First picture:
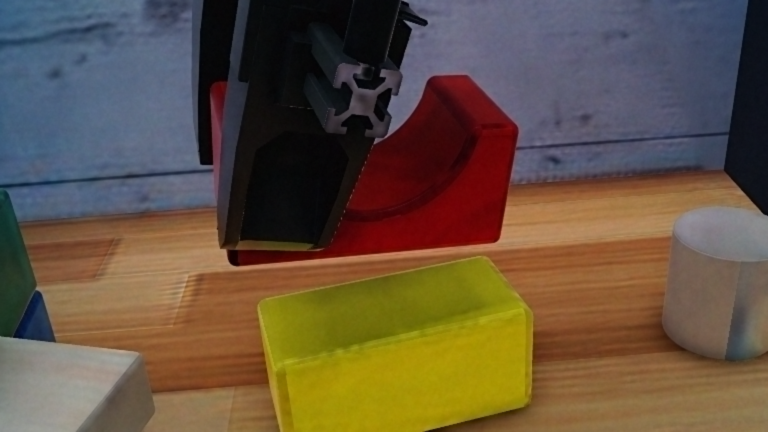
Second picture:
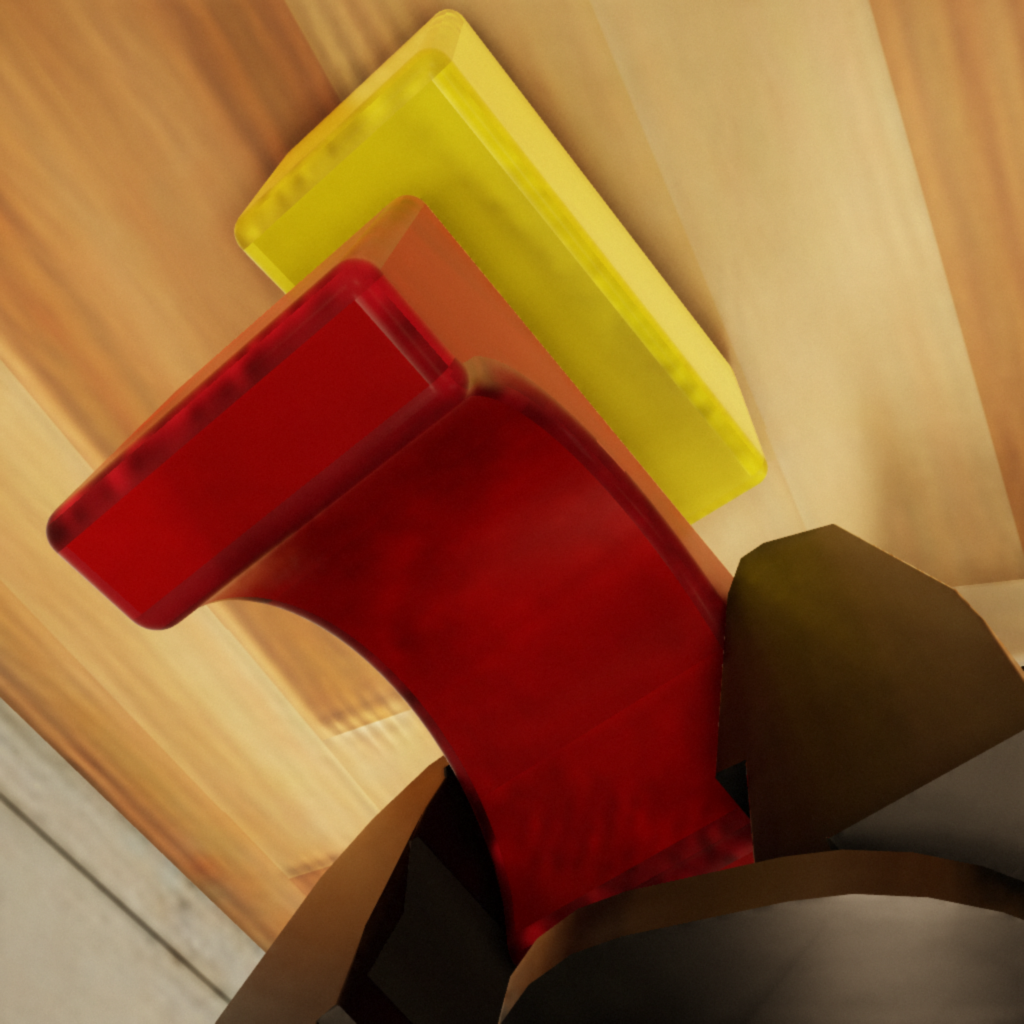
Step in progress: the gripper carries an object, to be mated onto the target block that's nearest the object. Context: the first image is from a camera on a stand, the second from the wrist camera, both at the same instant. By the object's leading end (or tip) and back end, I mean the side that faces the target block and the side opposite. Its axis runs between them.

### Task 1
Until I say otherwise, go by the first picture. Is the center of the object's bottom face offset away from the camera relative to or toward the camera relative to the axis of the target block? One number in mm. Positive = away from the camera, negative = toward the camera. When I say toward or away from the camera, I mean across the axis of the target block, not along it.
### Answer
4.1
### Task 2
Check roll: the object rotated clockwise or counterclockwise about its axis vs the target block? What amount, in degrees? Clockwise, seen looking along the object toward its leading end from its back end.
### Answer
0 degrees
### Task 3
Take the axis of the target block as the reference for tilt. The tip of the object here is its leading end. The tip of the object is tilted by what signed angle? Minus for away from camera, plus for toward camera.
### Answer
-4°
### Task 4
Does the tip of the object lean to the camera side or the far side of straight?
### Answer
It leans to the far side, by 4°.
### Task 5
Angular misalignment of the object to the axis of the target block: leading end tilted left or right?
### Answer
left
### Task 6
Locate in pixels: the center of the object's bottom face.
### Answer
(354, 221)
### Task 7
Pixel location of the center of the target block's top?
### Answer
(391, 303)
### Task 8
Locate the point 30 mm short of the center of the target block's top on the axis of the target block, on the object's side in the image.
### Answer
(383, 187)
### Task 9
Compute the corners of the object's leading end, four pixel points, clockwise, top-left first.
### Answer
(213, 198), (455, 181), (501, 245), (229, 271)
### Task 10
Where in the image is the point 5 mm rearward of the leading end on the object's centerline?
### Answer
(356, 202)
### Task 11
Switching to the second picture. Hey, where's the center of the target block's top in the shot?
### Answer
(516, 366)
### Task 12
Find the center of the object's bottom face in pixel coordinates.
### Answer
(503, 533)
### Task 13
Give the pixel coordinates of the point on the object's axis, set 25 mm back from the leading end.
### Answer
(488, 683)
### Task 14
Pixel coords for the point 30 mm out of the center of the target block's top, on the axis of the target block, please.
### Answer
(505, 523)
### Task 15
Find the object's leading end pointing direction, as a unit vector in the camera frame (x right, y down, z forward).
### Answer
[0.04, -0.42, 0.90]
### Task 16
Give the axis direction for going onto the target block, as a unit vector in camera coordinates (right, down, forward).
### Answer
[0.03, -0.56, 0.83]
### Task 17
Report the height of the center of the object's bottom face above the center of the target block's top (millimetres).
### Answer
20.1 mm
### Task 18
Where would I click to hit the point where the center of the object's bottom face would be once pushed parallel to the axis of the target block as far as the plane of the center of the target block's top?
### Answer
(510, 431)
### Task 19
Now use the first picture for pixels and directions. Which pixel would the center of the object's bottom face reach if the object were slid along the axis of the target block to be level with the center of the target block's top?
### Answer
(361, 296)
